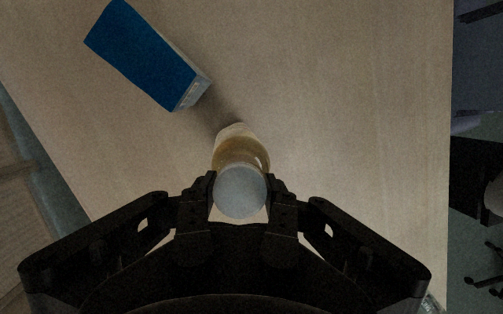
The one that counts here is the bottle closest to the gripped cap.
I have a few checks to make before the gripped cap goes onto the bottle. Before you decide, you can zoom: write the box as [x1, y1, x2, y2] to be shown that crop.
[190, 130, 290, 230]
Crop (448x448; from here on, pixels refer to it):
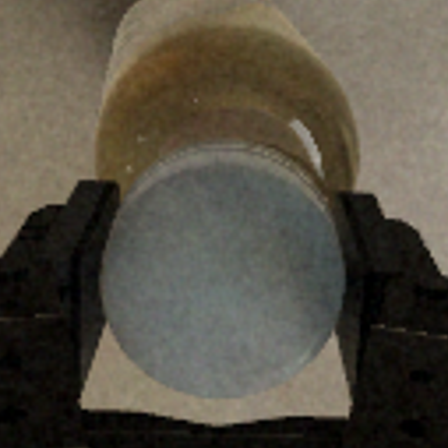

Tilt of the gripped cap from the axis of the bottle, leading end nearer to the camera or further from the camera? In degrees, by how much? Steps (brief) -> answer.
Leading end at [224, 249]
20 mm back along its center line: [223, 287]
If it were straight, that would be at [231, 301]
The difference has a component of 14.3 px nearer to the camera
At about 5.66 px/mm, that's 14.3 / 5.66 = 2.5 mm
Its back end leans asin(2.5 / 20) = 7° that way, so its leading end points further from the camera
=> further, 7 degrees

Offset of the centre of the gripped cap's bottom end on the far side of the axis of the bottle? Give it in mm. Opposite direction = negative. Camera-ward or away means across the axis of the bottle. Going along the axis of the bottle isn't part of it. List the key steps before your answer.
Leading end at [224, 249], bottle at [243, 230]
Gap along the axis ≈ 4.9 mm
Pushed straight on, it lands at [222, 238]
Its miss has a component of 4.5 px further from the camera
Scale that way ≈ 4.91 px/mm
Offset = 4.5 / 4.91 = 0.9 mm
=> +0.9

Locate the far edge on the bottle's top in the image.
[257, 313]

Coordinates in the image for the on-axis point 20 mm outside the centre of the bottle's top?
[252, 277]

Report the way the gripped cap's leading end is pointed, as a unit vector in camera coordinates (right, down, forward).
[-0.05, -0.16, 0.99]

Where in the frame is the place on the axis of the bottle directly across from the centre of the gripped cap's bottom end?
[245, 240]
